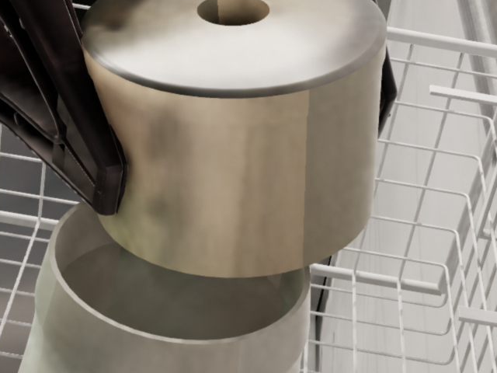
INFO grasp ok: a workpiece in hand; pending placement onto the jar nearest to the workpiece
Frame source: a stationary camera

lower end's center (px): (234, 193)
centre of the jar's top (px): (181, 255)
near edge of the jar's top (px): (163, 340)
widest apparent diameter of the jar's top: 265 px
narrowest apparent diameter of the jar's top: 159 px
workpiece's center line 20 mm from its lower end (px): (233, 96)
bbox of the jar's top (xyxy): [49, 181, 311, 344]
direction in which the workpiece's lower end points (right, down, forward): [0.01, 0.84, 0.54]
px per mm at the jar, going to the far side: 3.4
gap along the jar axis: 7 mm
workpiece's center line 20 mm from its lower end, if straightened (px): (253, 97)
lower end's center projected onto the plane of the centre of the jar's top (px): (228, 223)
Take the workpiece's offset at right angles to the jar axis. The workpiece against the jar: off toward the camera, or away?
away
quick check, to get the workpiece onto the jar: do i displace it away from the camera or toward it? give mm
toward the camera, 13 mm
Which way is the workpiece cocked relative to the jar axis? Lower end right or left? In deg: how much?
9.8 degrees right
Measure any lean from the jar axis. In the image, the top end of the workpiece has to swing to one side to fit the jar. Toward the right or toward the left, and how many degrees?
Toward the right, 9.8°
